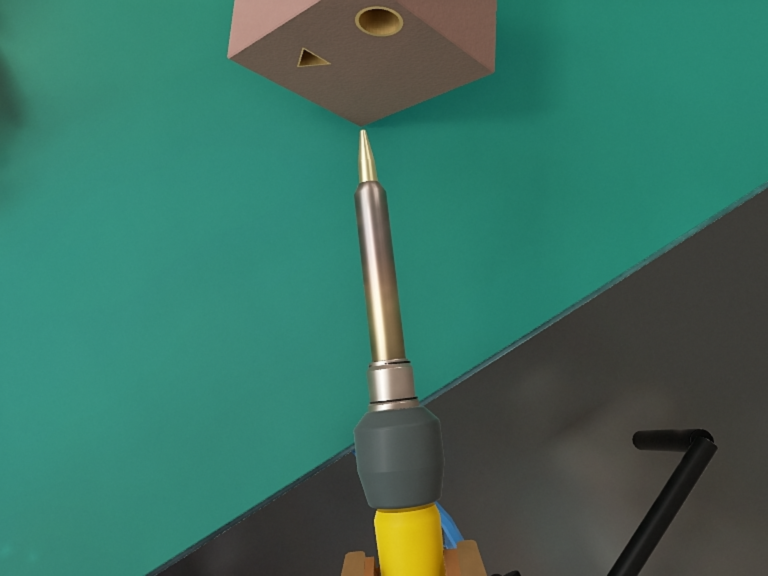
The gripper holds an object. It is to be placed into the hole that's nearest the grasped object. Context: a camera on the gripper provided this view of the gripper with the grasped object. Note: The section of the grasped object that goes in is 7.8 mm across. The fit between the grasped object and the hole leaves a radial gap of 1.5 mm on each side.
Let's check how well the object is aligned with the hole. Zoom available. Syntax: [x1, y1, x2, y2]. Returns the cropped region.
[230, 0, 490, 260]
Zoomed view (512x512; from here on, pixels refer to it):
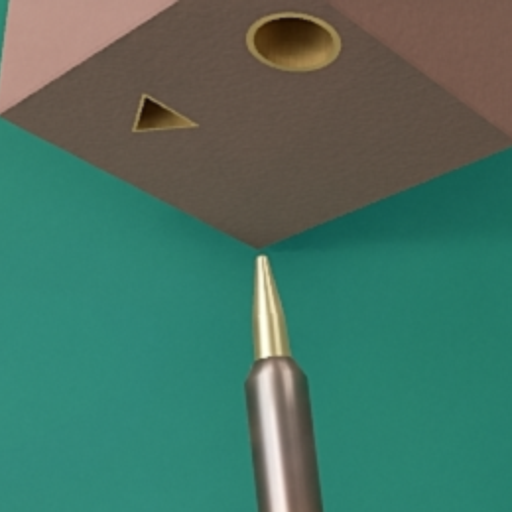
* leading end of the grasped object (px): (261, 254)
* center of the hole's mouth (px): (293, 43)
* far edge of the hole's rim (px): (291, 67)
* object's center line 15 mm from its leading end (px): (274, 372)
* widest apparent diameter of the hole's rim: 81 px
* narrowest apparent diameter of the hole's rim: 50 px
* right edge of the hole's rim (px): (334, 46)
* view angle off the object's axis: 68 degrees
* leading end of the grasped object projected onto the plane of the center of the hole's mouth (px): (280, 7)
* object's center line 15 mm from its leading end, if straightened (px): (252, 369)
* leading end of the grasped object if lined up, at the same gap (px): (275, 281)
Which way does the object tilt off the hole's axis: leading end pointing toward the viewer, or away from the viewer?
toward
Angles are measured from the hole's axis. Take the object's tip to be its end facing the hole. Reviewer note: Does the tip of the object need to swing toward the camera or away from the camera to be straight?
The tip needs to swing 3° away from the camera.
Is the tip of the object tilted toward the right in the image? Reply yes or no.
no
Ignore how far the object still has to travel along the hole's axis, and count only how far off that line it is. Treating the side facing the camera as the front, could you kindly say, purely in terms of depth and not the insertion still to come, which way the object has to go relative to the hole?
Toward the back
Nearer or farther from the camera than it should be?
nearer
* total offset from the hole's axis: 8 mm
